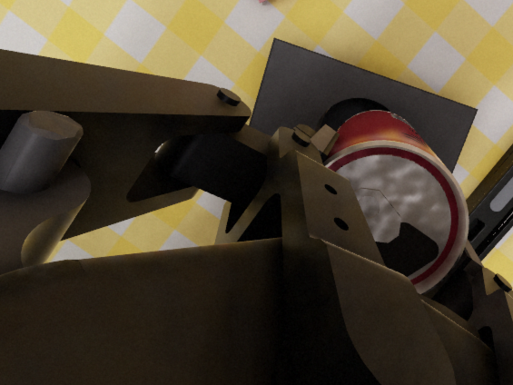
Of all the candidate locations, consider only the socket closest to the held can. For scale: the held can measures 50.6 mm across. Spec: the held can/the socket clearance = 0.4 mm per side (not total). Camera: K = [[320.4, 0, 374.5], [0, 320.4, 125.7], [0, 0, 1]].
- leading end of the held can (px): (376, 155)
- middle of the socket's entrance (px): (358, 142)
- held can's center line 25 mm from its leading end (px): (377, 168)
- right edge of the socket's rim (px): (403, 142)
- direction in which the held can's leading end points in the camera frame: [-0.02, -0.15, 0.99]
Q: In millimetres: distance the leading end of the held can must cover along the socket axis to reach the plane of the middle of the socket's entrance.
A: Can't tell exactly from nearly end-on: roughly 2 to 22 mm. A look from the side would help.
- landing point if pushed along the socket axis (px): (375, 151)
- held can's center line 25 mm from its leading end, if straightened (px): (377, 168)
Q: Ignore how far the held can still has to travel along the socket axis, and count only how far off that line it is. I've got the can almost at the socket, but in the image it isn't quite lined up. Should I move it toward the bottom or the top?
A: top
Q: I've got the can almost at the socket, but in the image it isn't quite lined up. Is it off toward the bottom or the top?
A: bottom
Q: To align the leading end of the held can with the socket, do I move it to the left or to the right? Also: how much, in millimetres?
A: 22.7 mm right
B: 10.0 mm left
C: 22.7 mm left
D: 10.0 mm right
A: B
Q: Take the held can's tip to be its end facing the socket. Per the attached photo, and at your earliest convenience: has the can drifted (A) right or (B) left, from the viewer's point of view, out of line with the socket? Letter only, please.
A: A
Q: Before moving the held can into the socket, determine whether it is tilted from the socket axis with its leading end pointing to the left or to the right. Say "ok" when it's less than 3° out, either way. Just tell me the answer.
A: ok
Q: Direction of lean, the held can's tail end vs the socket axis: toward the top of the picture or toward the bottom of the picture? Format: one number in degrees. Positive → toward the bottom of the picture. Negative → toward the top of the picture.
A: -1
